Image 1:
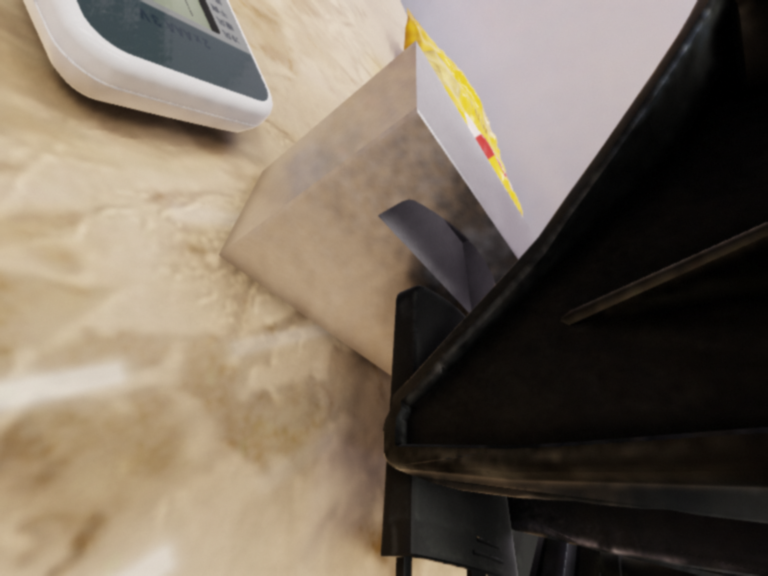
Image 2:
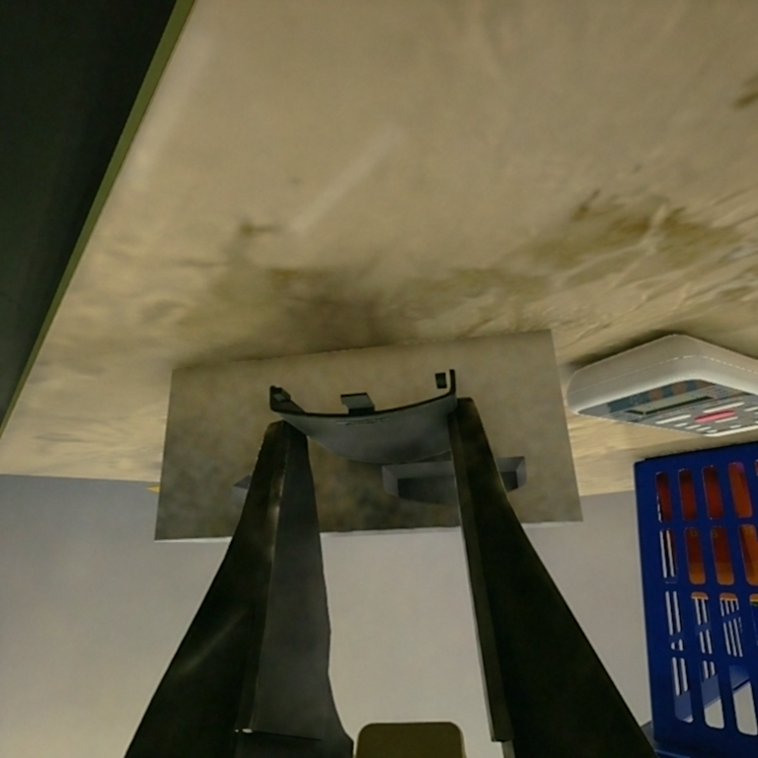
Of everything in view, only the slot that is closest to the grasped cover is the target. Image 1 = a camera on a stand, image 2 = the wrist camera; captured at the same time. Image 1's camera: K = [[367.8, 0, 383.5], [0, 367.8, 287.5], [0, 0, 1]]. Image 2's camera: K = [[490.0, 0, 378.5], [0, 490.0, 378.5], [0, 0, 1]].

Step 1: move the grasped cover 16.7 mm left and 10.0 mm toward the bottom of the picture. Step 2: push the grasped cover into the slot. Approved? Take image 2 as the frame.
No. That move goes the wrong way. Shift the grasped cover 16.7 mm right and 10.0 mm toward the bottom of the picture. Then guide it straight in.
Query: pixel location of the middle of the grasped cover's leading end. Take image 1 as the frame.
(450, 316)
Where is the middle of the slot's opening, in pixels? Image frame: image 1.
(453, 262)
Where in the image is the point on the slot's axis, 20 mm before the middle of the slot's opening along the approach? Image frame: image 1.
(461, 330)
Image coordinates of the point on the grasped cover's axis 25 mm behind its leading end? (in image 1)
(456, 401)
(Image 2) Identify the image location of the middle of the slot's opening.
(453, 482)
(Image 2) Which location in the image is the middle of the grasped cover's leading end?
(396, 449)
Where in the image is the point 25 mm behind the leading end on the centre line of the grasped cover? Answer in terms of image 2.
(384, 432)
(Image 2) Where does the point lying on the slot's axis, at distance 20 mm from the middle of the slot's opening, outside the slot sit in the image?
(450, 472)
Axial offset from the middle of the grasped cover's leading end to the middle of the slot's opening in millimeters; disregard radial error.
1.3 mm
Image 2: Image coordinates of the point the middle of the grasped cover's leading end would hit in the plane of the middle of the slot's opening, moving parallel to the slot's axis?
(397, 450)
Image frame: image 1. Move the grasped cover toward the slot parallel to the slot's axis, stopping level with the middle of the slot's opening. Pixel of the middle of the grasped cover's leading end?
(449, 312)
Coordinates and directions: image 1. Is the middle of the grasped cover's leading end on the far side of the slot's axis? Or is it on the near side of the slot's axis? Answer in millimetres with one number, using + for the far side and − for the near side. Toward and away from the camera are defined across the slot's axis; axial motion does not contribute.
19.4
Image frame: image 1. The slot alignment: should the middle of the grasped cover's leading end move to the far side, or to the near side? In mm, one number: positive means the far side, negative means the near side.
-19.4
